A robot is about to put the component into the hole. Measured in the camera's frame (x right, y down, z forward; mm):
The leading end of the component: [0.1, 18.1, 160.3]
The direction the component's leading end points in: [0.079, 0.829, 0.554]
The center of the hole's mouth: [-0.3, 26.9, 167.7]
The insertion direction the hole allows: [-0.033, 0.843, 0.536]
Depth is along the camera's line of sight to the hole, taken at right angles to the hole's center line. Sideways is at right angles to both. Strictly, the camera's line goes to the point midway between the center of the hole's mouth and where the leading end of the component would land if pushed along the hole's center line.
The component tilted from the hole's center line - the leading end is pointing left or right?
Right
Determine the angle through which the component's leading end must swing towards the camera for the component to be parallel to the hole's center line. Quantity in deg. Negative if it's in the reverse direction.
2
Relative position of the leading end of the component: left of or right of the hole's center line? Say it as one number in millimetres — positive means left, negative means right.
-0.1
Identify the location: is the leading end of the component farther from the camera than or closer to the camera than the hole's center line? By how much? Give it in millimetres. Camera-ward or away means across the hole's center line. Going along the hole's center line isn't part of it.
Closer, 1.5 mm
